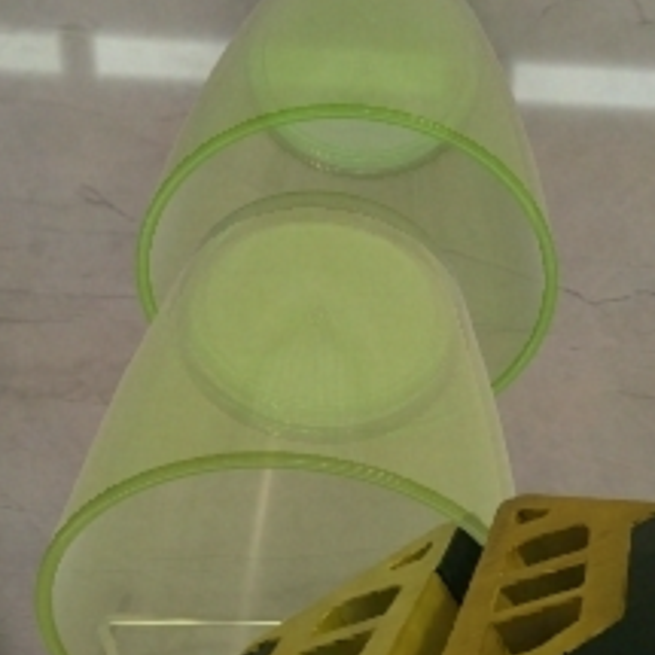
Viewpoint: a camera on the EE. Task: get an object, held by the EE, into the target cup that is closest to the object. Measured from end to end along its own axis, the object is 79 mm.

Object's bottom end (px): [321, 306]
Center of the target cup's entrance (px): [345, 293]
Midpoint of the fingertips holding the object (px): [503, 534]
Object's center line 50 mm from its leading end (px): [301, 495]
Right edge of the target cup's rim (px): [542, 312]
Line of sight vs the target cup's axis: 39°
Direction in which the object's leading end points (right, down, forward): [0.05, -0.67, 0.74]
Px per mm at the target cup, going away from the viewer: 4.0
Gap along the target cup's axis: 8.7 mm
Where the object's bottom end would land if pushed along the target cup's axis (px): [324, 278]
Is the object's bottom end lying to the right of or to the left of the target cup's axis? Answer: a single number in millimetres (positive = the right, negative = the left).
-4.4
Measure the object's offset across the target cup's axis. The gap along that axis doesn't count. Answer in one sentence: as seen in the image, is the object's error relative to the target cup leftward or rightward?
Its error is leftward.
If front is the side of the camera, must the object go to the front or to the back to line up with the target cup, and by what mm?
To the back, 3.3 mm.
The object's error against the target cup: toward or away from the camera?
Toward
